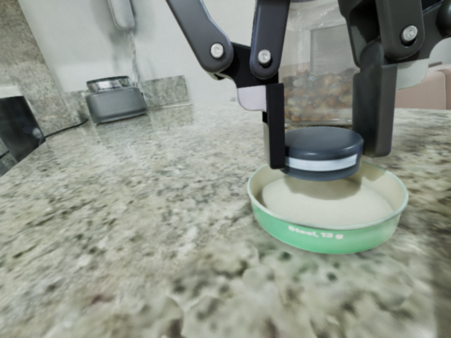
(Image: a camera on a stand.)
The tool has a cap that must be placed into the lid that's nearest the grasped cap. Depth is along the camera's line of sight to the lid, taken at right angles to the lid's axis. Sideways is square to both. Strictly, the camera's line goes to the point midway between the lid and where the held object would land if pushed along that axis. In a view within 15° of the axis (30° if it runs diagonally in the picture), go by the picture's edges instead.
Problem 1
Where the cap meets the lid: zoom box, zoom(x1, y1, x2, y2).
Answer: zoom(180, 40, 450, 310)
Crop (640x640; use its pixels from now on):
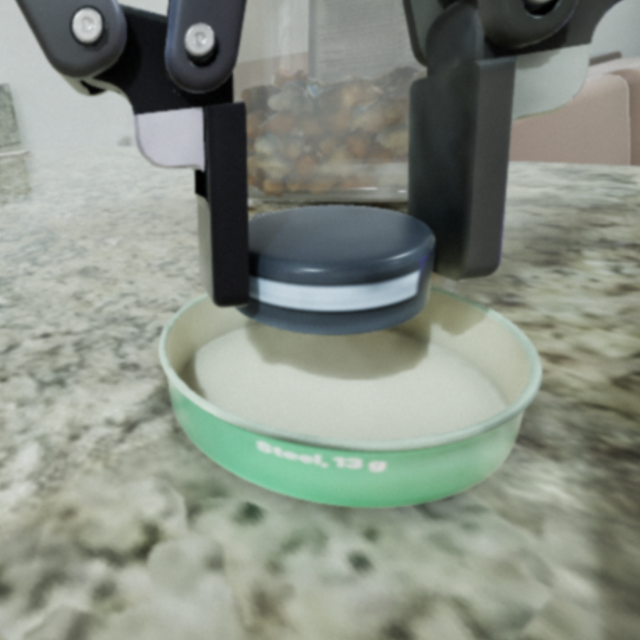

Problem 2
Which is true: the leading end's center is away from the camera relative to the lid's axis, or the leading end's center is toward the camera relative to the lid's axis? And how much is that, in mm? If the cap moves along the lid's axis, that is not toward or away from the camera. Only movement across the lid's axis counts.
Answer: away, 3.7 mm

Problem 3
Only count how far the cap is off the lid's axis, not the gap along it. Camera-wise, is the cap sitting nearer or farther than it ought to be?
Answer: farther

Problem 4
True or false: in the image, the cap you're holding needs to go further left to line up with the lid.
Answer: False

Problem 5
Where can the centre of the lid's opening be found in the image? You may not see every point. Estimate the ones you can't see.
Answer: (323, 332)

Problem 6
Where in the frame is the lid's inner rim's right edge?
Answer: (523, 342)

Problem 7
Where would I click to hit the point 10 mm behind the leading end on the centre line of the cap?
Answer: (322, 249)

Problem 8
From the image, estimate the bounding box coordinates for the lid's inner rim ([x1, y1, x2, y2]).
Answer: [166, 273, 530, 436]

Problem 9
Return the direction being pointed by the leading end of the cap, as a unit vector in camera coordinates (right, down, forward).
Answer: [0.15, 0.89, 0.43]

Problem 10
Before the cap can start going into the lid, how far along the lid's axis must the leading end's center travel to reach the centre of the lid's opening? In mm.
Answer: 8.4 mm

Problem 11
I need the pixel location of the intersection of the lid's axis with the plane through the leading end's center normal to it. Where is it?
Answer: (325, 298)

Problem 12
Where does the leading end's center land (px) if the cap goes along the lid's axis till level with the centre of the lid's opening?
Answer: (319, 324)

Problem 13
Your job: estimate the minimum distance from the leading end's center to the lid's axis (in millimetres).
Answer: 3.8 mm
